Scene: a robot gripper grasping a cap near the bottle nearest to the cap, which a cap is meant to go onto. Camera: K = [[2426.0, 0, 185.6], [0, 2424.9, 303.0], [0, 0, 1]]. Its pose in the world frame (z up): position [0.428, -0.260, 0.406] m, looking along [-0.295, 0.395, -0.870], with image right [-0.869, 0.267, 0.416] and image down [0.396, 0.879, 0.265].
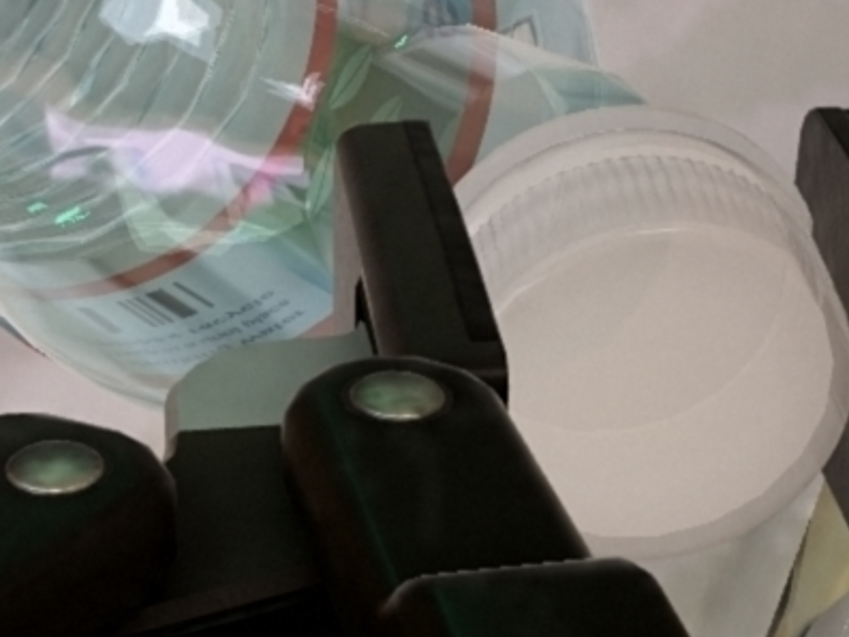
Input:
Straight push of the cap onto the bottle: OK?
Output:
Not yet. Tilt the cap's back end 22 degrees up in the image and 15 degrees farther from the camera, pivoting on its leading end. Move the cap 2.2 mm up in the image and 3.8 mm farther from the camera. Then guide it straight on.
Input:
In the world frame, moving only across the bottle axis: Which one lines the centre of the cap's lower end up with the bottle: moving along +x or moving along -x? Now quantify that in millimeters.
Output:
-x, 4.3 mm
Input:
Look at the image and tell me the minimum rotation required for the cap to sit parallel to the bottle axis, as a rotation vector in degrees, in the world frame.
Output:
[7, -26, 0]
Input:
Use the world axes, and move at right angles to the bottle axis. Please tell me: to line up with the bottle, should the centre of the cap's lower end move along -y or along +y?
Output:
+y
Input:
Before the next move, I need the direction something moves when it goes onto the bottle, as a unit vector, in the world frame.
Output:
[0.00, 0.00, -1.00]
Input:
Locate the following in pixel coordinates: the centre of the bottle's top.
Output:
x=545, y=224
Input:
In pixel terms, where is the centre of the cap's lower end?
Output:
x=613, y=288
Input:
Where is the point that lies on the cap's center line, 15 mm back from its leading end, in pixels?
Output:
x=653, y=404
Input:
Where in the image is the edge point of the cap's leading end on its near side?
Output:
x=447, y=193
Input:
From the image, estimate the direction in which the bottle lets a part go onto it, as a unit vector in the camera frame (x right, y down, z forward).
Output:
[-0.42, -0.26, 0.87]
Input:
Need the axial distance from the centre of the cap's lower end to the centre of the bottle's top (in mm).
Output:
15.6 mm
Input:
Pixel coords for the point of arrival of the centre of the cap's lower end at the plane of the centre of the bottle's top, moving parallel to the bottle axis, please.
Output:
x=495, y=234
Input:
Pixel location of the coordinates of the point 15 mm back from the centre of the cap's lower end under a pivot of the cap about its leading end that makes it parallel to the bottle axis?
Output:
x=746, y=348
